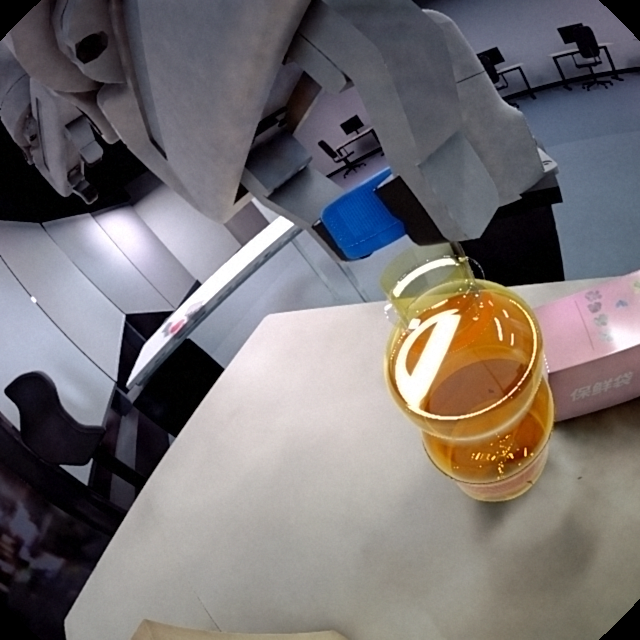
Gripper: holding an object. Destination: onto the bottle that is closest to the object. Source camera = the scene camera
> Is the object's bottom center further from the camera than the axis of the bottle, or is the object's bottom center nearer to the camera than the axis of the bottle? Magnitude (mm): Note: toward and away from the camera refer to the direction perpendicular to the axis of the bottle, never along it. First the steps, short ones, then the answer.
Bottom at [392, 230], bottle at [428, 280]
Gap along the axis ≈ 17.6 mm
Pushed straight on, it lands at [420, 280]
Its miss has a component of 4.1 px further from the camera
Scale that way ≈ 1.85 px/mm
Offset = 4.1 / 1.85 = 2.2 mm
So: 2.2 mm further
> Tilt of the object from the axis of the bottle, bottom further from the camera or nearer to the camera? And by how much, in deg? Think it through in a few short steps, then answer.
If it were straight, the object would be seen about 69° from end-on
It's seen about 79° from end-on
Its upper end leans 79 - 69 = 10° further from the camera, so its bottom points nearer to the camera
So: 10 deg nearer
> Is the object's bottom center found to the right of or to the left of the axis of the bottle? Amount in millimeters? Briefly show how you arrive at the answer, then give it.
Bottom at [392, 230], bottle at [428, 280]
Gap along the axis ≈ 17.6 mm
Pushed straight on, it lands at [420, 280]
Its miss has a component of 7.0 px to the left
Scale that way ≈ 3.41 px/mm
Offset = 7.0 / 3.41 = 2.1 mm
So: 2.1 mm left
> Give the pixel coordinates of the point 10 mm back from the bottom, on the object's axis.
[371, 198]
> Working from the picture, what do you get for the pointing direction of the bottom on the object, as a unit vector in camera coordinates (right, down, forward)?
[0.57, 0.77, 0.30]
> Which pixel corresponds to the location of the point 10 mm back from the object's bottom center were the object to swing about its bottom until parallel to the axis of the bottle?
[372, 198]
